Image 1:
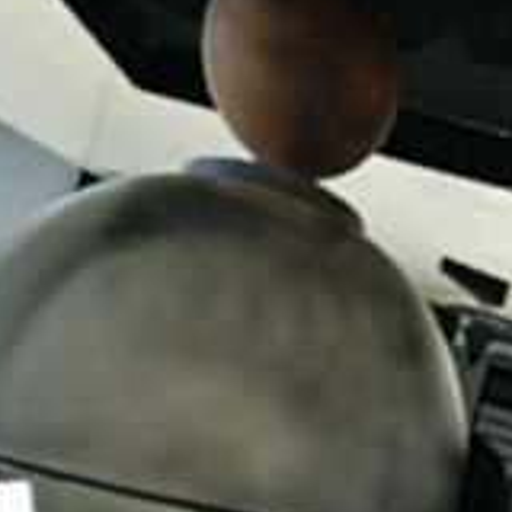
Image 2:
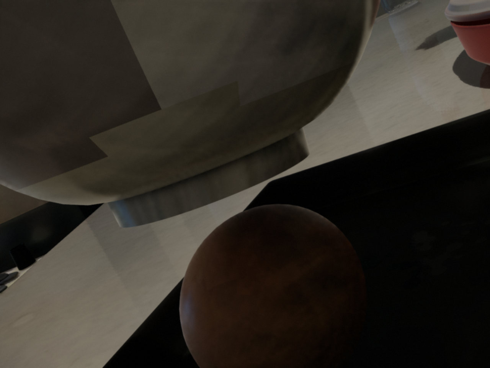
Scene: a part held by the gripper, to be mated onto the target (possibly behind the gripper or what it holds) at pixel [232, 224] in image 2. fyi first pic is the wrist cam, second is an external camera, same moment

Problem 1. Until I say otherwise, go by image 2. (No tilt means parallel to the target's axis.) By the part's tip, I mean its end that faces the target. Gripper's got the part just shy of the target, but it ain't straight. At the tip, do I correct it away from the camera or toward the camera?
Away

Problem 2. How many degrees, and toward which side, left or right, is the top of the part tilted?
7 degrees, right

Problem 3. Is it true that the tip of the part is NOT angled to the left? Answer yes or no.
no
